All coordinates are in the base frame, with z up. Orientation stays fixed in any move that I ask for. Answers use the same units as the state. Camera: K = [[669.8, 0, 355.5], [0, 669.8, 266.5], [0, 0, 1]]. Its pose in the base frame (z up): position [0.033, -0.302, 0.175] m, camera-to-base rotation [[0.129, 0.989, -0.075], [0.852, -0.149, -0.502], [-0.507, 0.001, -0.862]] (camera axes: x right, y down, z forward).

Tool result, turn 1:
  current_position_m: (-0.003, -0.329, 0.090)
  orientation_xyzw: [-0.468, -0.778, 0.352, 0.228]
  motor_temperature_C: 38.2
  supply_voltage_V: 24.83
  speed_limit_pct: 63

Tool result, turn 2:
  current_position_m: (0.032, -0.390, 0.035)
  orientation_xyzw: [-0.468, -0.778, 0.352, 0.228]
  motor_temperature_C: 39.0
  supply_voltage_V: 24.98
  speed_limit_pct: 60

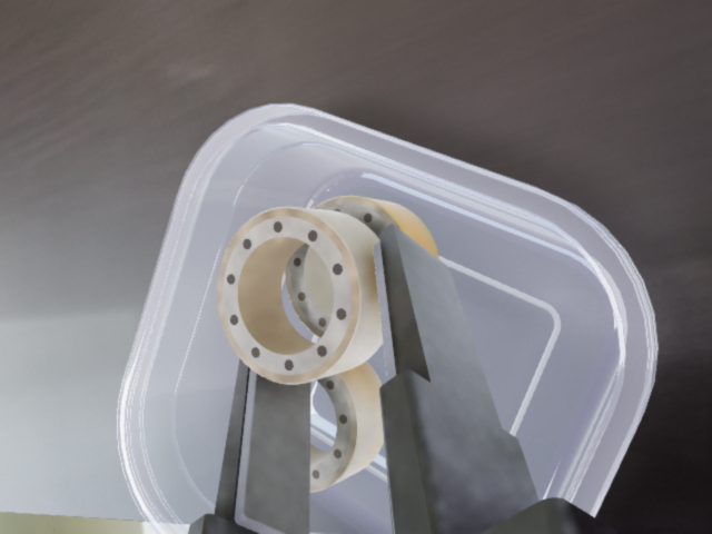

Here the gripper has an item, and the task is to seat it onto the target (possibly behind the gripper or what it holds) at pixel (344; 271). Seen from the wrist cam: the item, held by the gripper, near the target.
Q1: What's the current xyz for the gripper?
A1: (0.032, -0.390, 0.035)

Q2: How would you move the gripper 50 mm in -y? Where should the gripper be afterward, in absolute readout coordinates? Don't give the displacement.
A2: (0.032, -0.440, 0.035)

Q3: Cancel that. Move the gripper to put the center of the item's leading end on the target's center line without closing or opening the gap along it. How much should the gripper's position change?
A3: (-0.005, -0.001, 0.000)
